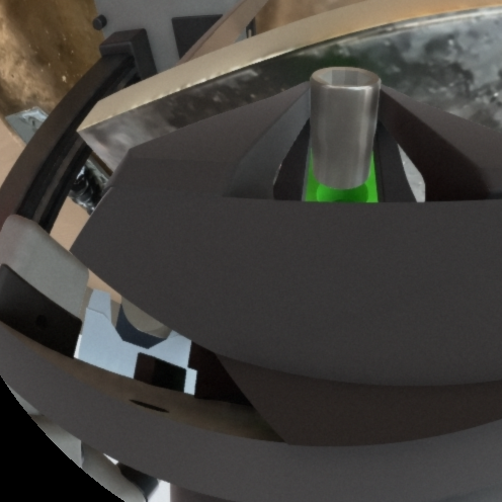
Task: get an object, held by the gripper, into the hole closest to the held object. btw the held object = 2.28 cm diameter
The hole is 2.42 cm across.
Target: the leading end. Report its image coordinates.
(341, 172)
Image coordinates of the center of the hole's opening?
(342, 193)
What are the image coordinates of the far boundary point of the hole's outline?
(341, 173)
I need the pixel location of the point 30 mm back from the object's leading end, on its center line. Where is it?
(344, 98)
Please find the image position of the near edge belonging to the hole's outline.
(343, 215)
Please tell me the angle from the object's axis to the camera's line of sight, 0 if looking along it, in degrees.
54°
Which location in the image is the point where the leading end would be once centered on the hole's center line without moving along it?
(341, 156)
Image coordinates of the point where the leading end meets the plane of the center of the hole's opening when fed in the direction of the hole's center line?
(342, 208)
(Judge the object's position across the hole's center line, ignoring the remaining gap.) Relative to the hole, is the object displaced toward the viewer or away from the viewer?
Toward the viewer
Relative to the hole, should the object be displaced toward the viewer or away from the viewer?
Away from the viewer
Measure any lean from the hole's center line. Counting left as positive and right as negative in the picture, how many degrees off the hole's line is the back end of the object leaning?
-3°
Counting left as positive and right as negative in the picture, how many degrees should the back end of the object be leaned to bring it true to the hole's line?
3°
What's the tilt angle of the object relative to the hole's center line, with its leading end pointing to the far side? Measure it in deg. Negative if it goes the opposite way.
-15
